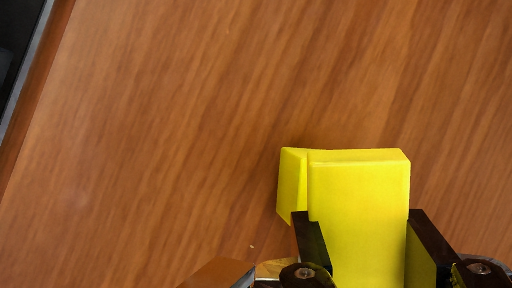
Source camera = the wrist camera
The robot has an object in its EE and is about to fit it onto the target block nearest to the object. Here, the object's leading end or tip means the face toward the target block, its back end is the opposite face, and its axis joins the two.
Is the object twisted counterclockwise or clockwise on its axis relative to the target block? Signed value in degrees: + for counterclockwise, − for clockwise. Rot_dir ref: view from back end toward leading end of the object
8

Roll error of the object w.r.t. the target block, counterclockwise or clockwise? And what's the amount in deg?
counterclockwise, 8°

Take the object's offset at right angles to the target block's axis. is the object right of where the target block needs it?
no

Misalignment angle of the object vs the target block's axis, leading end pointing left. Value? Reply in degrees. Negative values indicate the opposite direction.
-12

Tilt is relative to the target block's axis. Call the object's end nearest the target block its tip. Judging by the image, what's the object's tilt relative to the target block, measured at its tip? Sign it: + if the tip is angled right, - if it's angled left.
12°

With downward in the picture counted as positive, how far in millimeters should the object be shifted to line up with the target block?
-4.9 mm

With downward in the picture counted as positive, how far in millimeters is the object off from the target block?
+4.9 mm

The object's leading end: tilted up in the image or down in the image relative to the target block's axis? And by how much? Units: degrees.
up, 6°
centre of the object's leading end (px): (351, 239)
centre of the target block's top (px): (333, 197)
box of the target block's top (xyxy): [293, 157, 373, 235]
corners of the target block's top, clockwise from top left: (301, 157), (373, 161), (364, 235), (293, 233)
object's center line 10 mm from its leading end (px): (357, 253)
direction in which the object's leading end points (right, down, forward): [-0.01, -0.24, 0.97]
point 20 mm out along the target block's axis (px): (353, 211)
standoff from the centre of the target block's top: 35.7 mm
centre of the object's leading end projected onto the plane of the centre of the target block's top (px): (316, 210)
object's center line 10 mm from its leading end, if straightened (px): (364, 250)
